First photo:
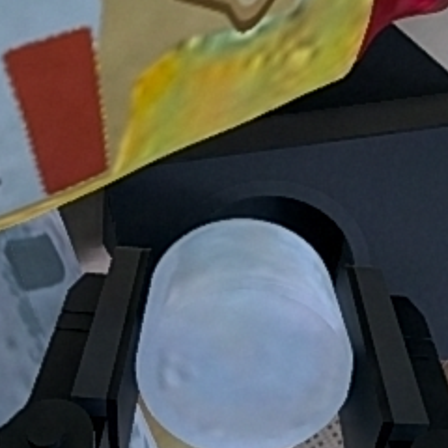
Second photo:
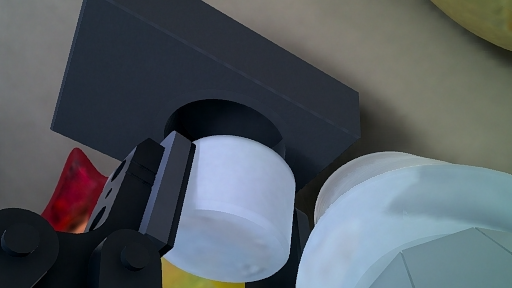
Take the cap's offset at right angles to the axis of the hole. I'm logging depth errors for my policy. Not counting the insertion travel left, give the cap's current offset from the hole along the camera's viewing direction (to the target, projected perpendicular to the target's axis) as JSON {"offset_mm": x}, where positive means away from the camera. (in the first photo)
{"offset_mm": -0.7}
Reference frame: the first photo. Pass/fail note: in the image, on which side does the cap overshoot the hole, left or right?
Left
